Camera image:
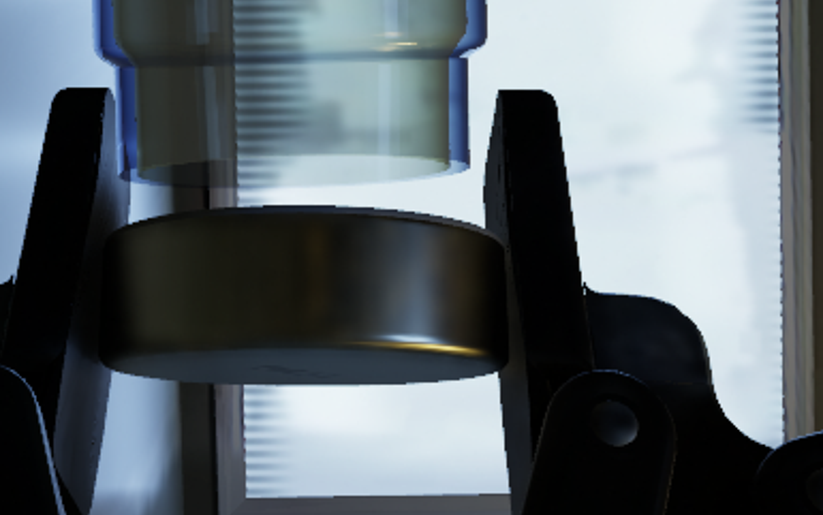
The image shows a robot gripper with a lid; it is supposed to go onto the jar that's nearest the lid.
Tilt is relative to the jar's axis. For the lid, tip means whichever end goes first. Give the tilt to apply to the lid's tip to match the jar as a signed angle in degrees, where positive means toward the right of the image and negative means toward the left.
-1.7°

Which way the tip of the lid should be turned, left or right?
It should be turned to the left.

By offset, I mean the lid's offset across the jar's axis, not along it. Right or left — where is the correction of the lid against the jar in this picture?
Left

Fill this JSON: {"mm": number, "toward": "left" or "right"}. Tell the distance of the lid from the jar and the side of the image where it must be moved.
{"mm": 0.9, "toward": "left"}

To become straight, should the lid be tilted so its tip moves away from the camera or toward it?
It should be tilted so its tip moves toward the camera.
